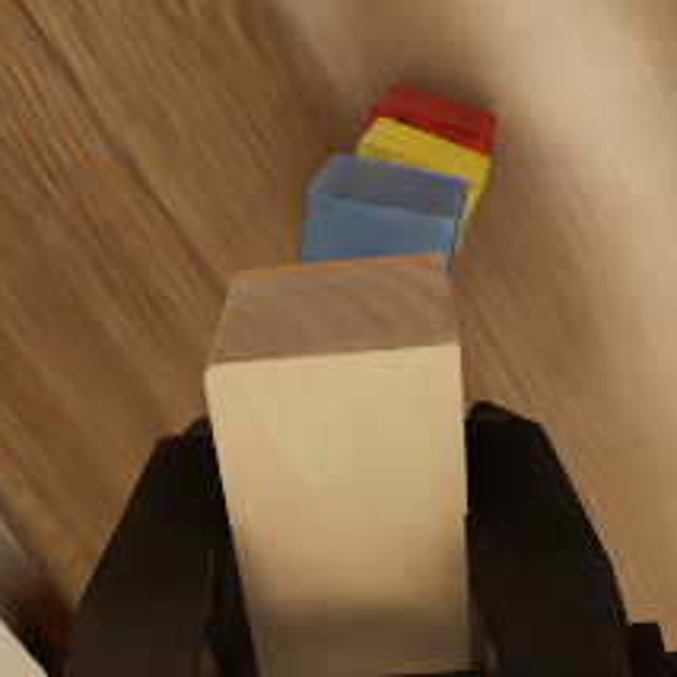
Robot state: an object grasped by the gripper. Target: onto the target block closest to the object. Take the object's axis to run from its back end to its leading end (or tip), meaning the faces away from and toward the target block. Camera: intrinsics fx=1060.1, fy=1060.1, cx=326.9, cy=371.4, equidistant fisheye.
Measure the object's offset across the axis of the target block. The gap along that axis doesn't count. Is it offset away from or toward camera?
Toward

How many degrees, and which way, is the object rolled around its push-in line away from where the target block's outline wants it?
14° counterclockwise.

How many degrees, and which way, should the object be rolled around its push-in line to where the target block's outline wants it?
14° clockwise.

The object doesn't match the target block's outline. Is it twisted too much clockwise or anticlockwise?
anticlockwise

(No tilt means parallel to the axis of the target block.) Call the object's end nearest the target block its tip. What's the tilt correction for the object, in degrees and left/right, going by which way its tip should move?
8° right

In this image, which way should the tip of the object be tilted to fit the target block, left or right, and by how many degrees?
Right, 8 degrees

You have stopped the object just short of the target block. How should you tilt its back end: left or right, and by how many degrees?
Left, 8°

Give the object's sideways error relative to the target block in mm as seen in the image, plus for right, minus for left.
+5.5 mm

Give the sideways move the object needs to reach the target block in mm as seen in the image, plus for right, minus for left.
-5.5 mm
